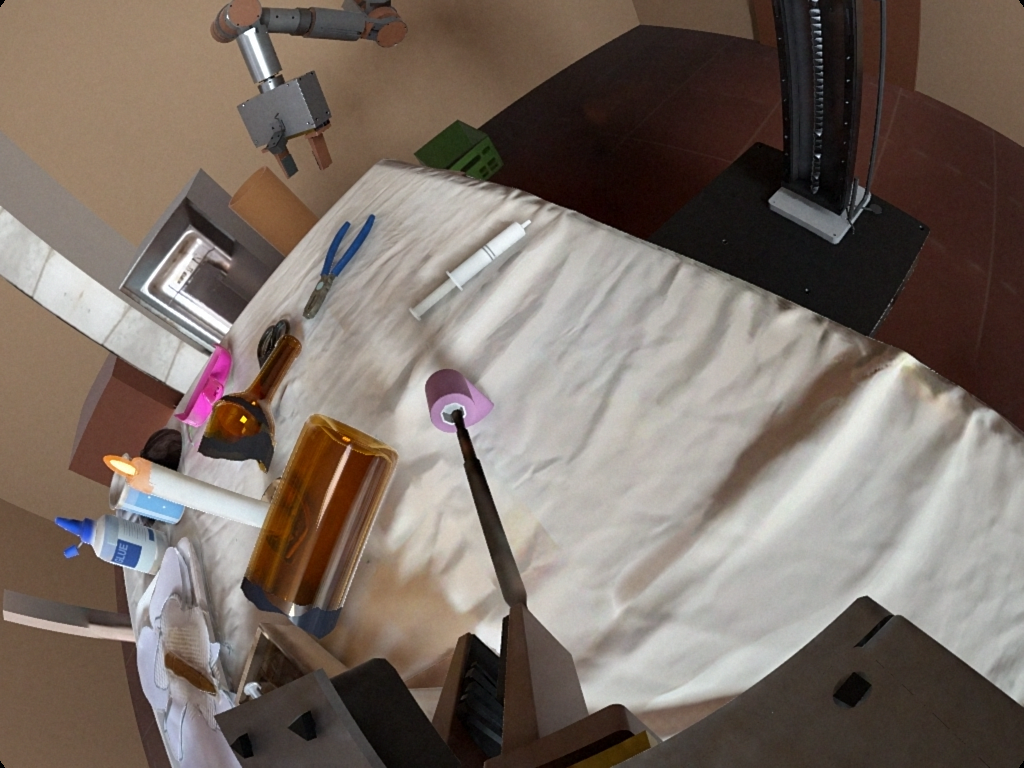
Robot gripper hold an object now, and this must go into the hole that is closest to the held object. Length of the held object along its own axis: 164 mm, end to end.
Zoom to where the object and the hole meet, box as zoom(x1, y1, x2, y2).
zoom(400, 360, 500, 460)
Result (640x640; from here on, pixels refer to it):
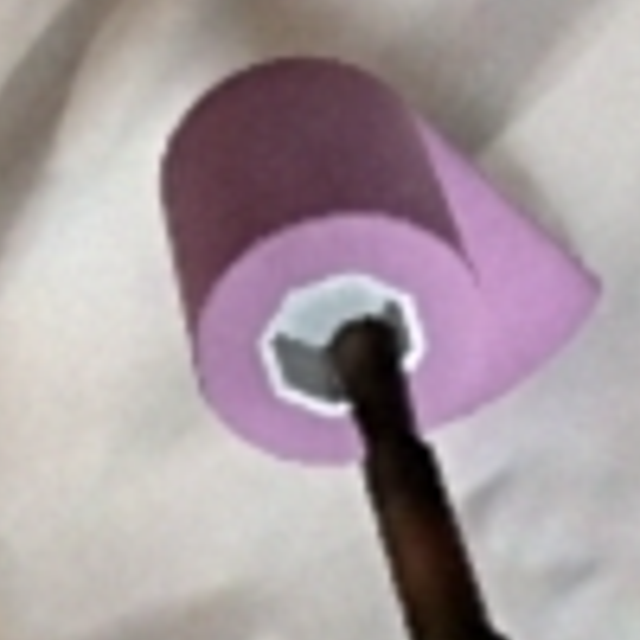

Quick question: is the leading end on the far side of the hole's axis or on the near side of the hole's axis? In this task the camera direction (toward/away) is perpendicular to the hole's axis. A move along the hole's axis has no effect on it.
Near side

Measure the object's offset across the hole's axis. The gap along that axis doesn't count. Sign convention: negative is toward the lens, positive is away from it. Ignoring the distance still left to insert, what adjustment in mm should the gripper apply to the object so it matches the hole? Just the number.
2

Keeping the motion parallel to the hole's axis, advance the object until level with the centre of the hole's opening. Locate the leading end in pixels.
(355, 319)

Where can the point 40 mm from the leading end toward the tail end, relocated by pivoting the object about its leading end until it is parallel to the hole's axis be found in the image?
(448, 616)

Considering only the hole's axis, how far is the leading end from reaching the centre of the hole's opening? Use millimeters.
4 mm

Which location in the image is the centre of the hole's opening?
(342, 345)

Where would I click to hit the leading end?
(362, 341)
